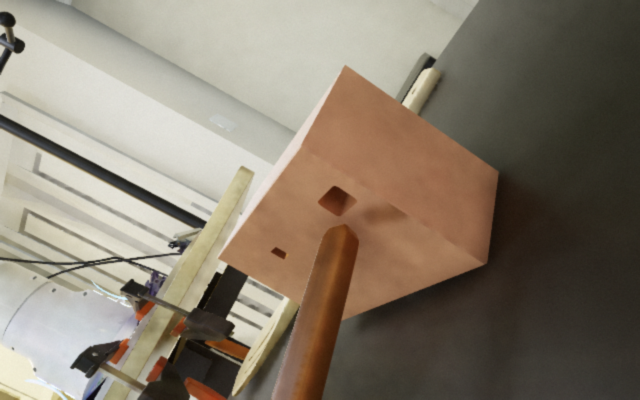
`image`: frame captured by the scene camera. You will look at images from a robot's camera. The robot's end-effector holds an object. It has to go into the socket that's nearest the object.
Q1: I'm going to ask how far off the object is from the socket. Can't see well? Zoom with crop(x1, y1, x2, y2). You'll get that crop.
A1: crop(250, 180, 440, 370)
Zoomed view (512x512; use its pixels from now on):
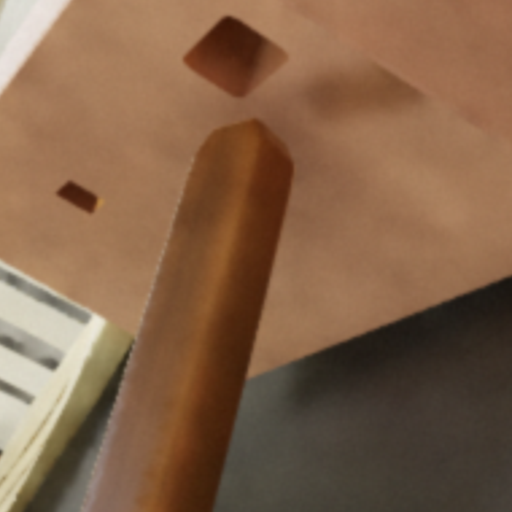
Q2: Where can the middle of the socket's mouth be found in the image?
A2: (234, 58)
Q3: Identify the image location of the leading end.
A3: (251, 135)
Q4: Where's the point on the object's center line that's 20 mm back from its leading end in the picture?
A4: (204, 307)
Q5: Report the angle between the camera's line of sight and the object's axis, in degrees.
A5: 59
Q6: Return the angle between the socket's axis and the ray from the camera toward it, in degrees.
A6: 54
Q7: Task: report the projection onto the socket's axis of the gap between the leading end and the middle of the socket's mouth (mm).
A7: 3.7
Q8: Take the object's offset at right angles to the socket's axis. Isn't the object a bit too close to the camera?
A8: No
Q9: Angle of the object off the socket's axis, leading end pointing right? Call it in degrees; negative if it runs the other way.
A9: -5
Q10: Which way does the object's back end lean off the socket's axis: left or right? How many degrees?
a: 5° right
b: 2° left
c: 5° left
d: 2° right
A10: a
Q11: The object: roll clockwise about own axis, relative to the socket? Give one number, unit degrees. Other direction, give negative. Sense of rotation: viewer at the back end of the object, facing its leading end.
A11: 22
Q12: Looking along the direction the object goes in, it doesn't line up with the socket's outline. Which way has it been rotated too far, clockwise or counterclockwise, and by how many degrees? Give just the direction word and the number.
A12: clockwise 22
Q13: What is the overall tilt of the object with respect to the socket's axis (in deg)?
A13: 5
